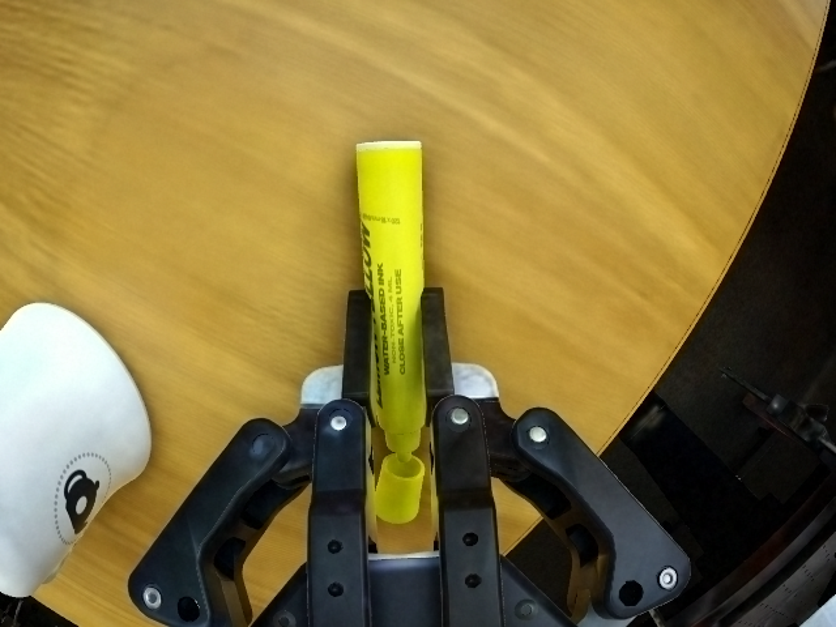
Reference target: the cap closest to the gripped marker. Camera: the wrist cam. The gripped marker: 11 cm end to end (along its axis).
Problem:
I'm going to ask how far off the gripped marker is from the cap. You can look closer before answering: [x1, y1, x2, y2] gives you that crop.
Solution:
[340, 370, 480, 510]
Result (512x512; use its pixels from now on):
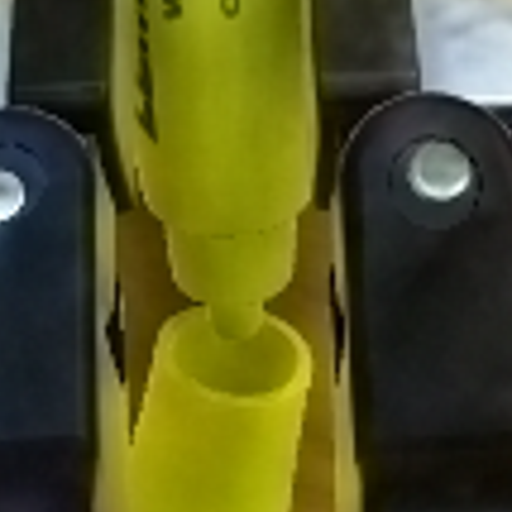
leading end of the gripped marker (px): (237, 339)
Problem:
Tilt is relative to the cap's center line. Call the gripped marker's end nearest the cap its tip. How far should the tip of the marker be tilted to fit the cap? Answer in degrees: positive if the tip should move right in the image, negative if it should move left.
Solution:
-11°
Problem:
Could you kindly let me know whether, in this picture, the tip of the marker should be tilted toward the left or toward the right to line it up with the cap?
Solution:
The tip should be tilted toward the left.
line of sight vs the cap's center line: 50°
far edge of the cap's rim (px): (243, 313)
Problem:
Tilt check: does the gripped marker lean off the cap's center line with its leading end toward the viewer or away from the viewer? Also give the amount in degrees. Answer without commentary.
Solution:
away, 2°
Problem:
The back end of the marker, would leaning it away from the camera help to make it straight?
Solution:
Yes
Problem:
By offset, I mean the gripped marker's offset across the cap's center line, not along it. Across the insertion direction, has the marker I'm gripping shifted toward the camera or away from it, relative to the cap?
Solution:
It has shifted away from the camera.
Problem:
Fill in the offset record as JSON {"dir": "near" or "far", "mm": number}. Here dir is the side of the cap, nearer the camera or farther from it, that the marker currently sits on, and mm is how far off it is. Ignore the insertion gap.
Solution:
{"dir": "far", "mm": 1.8}
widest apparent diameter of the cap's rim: 130 px
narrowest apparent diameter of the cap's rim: 82 px
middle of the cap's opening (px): (234, 352)
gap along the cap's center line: 0.4 mm
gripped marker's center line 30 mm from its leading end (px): (222, 91)
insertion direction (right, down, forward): [-0.17, 0.93, 0.33]
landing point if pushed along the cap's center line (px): (236, 341)
